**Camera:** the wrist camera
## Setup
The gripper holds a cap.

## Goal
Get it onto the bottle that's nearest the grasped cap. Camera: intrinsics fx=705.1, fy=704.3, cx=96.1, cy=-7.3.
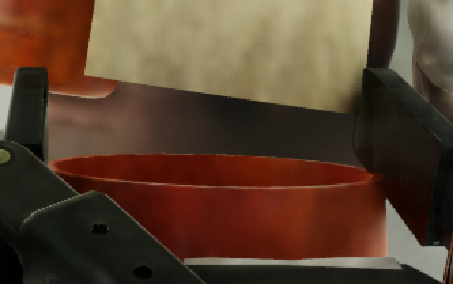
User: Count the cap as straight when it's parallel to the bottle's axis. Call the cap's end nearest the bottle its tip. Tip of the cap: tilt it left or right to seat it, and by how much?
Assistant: Right by 7°
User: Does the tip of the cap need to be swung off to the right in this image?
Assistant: Yes.
